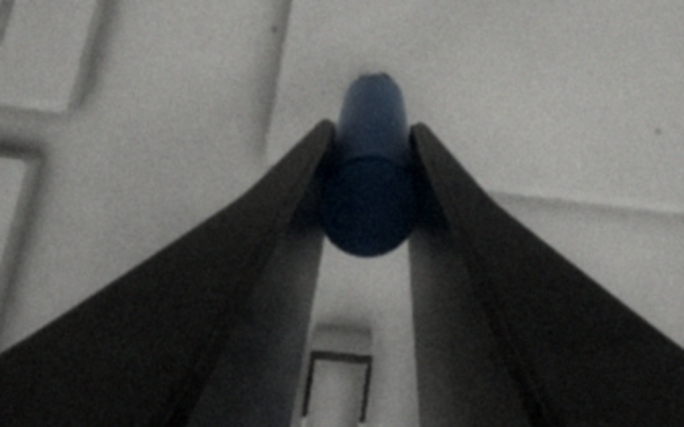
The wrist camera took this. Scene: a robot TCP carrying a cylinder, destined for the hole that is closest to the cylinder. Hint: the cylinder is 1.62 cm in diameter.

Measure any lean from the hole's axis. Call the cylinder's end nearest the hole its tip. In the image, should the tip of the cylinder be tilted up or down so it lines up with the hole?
down

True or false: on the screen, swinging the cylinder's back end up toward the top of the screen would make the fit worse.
False

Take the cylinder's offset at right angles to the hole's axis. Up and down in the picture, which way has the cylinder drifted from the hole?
Up

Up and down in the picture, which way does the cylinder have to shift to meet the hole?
Down

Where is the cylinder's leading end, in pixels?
[373, 104]

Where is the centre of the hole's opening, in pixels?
[373, 97]

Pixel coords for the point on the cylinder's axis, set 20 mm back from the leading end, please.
[372, 133]

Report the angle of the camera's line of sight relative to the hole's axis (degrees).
7

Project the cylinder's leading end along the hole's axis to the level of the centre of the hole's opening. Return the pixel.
[373, 91]
